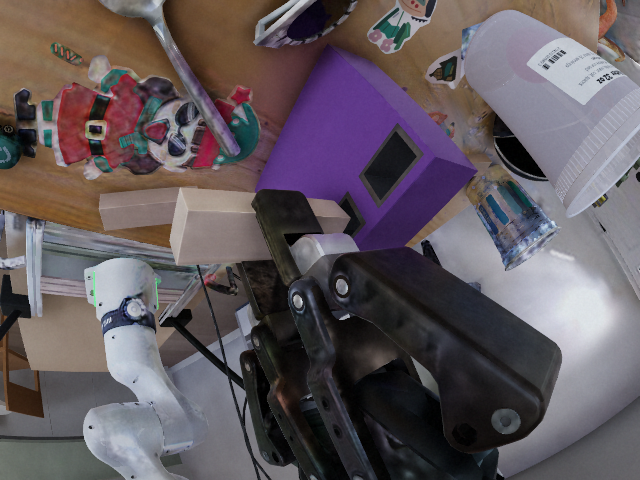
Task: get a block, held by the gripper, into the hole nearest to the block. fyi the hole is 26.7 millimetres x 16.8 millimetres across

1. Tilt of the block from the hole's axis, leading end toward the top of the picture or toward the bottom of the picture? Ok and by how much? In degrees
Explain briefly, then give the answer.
Leading end at (331, 229)
50 mm back along its center line: (238, 227)
If it were straight, that would be at (233, 230)
The difference has a component of 3.2 px toward the top of the picture
At about 2.5 px/mm, that's 3.2 / 2.5 = 1.3 mm
Its rear end leans asin(1.3 / 50) = 1° that way, so its leading end points toward the bottom of the picture
So: down, 1 deg
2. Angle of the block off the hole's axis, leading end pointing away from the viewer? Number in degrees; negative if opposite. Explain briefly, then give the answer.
Leading end at (331, 229)
50 mm back along its center line: (238, 227)
If it were straight, that would be at (233, 230)
The difference has a component of 4.1 px toward the viewer
At about 0.83 px/mm, that's 4.1 / 0.83 = 4.9 mm
Its rear end leans asin(4.9 / 50) = 6° that way, so its leading end points away from the viewer
So: 6
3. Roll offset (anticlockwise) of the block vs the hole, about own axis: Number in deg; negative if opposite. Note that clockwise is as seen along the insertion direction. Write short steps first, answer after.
Across its leading end, its midline runs from (321, 248) to (342, 208)
Matched to the hole, that would run from (318, 244) to (345, 213)
So it's rolled about 14° anticlockwise
So: 14
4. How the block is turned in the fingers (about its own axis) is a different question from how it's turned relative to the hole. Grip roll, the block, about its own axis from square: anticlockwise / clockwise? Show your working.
Across its leading end, its midline runs from (321, 248) to (342, 208)
Square in the fingers, that would run from (318, 243) to (345, 213)
So it's rolled about 15° anticlockwise
So: anticlockwise
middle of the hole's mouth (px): (339, 227)
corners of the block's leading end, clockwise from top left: (334, 200), (351, 218), (328, 258), (313, 239)
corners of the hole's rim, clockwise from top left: (346, 197), (360, 224), (333, 256), (322, 230)
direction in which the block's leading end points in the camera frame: [0.76, -0.01, 0.66]
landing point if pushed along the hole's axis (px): (342, 229)
